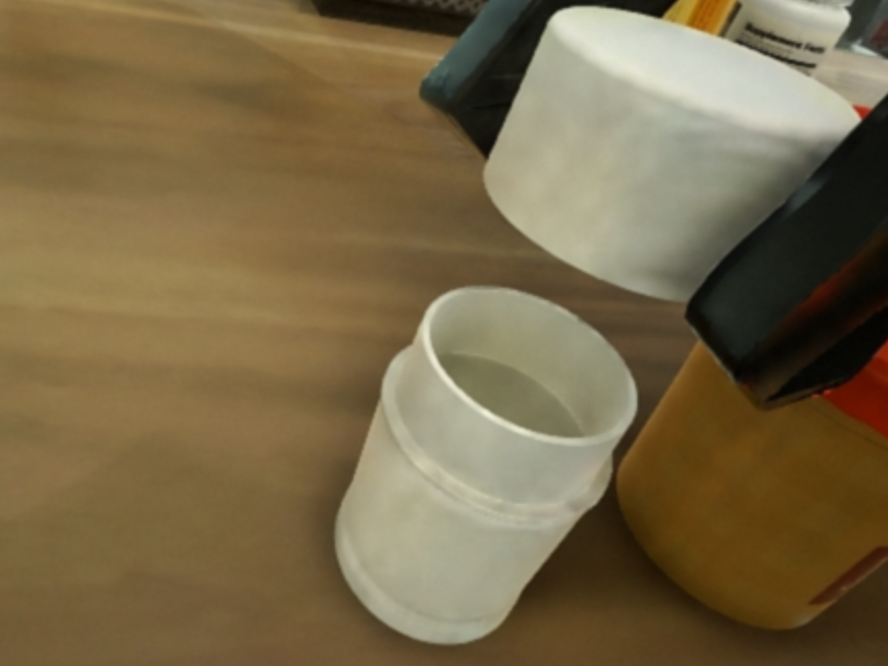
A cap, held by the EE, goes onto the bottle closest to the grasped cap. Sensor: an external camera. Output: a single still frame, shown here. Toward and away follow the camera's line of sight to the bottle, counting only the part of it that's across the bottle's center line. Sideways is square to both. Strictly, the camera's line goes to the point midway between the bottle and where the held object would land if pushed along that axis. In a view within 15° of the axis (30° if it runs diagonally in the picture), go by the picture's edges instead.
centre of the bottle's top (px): (529, 355)
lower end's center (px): (616, 215)
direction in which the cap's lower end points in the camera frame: [-0.22, 0.80, 0.55]
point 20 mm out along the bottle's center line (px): (592, 234)
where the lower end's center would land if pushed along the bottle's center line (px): (544, 349)
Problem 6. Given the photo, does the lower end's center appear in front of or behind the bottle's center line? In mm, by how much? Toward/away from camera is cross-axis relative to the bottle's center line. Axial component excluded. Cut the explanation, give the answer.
behind, 3.0 mm
